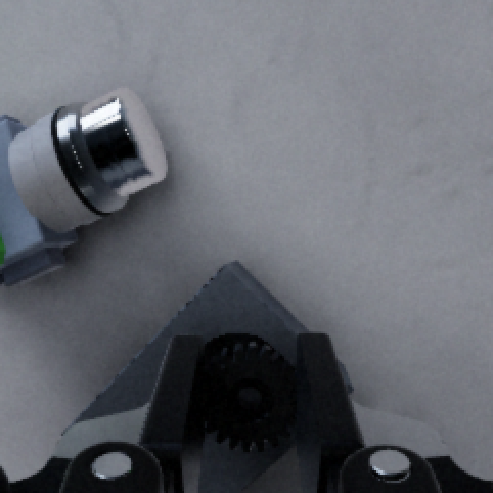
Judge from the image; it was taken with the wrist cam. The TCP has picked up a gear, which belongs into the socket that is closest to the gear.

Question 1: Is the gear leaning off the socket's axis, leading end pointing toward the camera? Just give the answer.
No
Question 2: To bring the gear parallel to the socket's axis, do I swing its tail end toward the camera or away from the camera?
Away
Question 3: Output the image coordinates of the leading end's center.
(249, 390)
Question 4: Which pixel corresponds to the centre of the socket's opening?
(238, 382)
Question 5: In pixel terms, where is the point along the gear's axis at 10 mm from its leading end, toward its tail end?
(249, 399)
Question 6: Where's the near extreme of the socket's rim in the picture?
(254, 335)
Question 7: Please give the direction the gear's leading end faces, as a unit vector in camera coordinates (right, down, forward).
[-0.05, 0.11, 0.99]
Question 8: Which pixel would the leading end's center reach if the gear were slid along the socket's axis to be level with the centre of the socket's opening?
(251, 384)
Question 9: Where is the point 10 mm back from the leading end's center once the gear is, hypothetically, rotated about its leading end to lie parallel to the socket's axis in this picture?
(245, 405)
